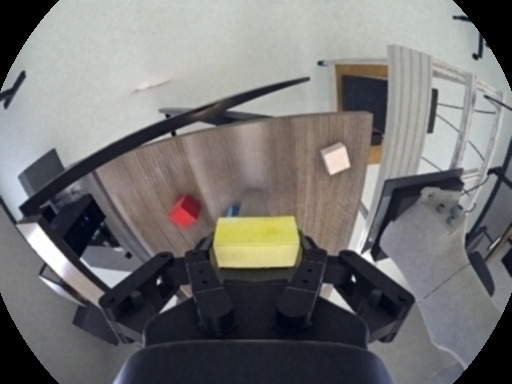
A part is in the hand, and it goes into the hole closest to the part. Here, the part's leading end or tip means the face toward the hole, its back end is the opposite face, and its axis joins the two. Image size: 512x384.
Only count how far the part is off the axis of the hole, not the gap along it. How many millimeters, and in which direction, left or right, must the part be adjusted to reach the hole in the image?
2 mm, left
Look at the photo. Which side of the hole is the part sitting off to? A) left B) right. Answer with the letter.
B
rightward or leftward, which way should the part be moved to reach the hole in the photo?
leftward
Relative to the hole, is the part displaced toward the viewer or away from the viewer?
Toward the viewer
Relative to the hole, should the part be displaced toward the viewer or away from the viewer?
Away from the viewer
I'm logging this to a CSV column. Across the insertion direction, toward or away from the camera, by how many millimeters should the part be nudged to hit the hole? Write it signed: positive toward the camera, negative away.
-7
